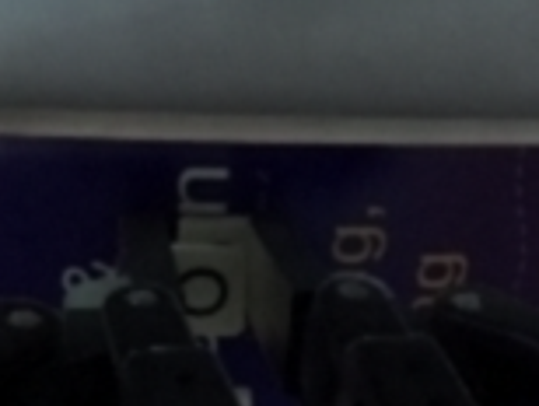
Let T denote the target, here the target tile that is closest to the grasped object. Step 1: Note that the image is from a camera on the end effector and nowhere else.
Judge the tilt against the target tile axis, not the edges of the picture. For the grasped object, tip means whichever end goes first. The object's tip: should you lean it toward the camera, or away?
toward

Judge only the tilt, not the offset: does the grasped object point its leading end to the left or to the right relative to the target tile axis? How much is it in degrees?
9 deg left

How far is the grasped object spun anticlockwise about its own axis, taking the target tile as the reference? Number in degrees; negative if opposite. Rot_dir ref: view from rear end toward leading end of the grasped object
0

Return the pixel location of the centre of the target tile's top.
(221, 262)

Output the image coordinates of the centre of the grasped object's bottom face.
(197, 288)

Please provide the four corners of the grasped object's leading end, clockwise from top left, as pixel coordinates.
(154, 243), (243, 243), (239, 330), (151, 331)

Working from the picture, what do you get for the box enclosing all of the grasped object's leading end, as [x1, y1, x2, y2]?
[151, 243, 243, 331]

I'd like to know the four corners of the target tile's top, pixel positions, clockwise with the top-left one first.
(179, 222), (267, 224), (260, 300), (175, 299)

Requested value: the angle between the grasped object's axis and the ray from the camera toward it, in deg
16

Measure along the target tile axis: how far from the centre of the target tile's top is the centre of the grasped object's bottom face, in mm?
9.2 mm

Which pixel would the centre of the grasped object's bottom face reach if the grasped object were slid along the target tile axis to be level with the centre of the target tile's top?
(196, 268)

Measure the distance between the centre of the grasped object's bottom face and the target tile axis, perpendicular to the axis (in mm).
5.6
